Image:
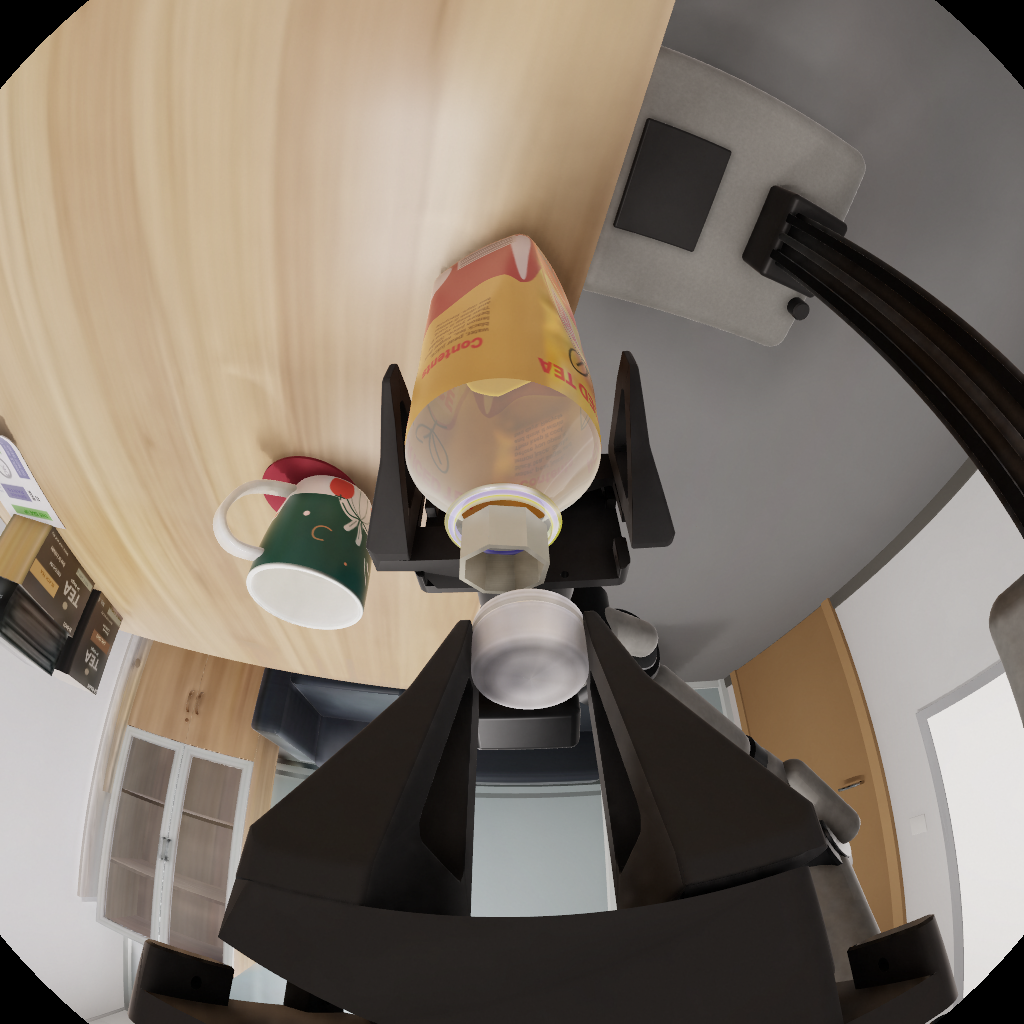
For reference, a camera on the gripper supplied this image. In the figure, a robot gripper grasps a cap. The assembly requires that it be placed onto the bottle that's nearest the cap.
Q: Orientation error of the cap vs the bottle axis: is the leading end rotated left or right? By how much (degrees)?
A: right, 1 degree
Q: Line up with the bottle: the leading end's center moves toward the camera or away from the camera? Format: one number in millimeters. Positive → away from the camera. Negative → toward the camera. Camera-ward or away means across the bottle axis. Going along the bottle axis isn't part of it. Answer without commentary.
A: -12
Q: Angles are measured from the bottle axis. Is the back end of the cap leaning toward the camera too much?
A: Yes
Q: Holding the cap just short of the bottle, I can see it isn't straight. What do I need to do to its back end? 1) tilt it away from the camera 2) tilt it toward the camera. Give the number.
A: 1
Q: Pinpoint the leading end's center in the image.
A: (528, 631)
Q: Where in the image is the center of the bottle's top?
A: (503, 571)
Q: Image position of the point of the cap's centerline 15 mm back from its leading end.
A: (530, 675)
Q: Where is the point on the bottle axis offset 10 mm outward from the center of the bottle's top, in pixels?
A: (503, 605)
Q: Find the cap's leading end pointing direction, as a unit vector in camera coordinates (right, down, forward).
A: [0.00, -0.51, 0.86]
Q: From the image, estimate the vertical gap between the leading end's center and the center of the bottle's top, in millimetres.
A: 11 mm
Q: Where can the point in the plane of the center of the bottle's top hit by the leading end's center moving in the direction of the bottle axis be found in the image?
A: (527, 596)
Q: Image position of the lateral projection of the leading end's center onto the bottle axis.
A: (503, 609)
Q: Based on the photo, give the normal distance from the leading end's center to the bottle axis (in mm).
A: 14 mm
